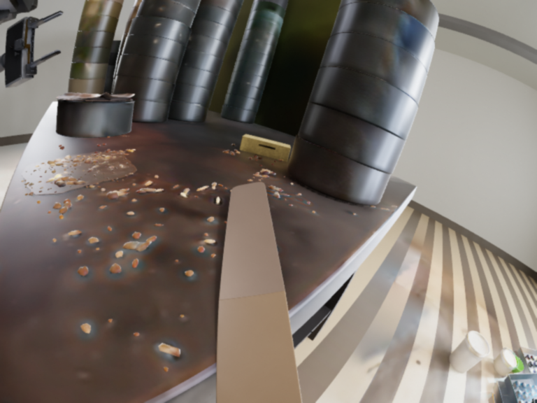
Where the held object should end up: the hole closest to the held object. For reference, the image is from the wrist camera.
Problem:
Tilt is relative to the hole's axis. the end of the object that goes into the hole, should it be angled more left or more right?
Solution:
right
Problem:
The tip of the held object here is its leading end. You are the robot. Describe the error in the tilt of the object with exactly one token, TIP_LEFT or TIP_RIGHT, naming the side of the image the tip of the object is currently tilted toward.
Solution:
TIP_LEFT
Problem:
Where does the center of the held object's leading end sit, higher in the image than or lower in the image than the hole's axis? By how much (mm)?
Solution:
higher, 2.9 mm
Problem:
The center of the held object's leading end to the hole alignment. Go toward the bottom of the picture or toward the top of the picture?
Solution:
down
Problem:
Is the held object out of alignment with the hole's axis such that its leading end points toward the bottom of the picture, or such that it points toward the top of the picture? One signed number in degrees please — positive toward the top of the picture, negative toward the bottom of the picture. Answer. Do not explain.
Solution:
7
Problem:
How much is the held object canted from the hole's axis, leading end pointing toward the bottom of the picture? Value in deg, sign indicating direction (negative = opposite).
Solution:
-7
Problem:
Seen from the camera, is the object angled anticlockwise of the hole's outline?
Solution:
Yes
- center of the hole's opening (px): [267, 146]
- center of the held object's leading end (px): [247, 184]
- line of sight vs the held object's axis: 25 deg
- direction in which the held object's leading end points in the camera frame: [-0.09, -0.49, 0.87]
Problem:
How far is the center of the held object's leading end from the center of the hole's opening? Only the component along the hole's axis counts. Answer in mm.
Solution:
Hard to tell when looking along the axis: probably 207 to 250 mm. A side view would help.
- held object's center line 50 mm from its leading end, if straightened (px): [237, 208]
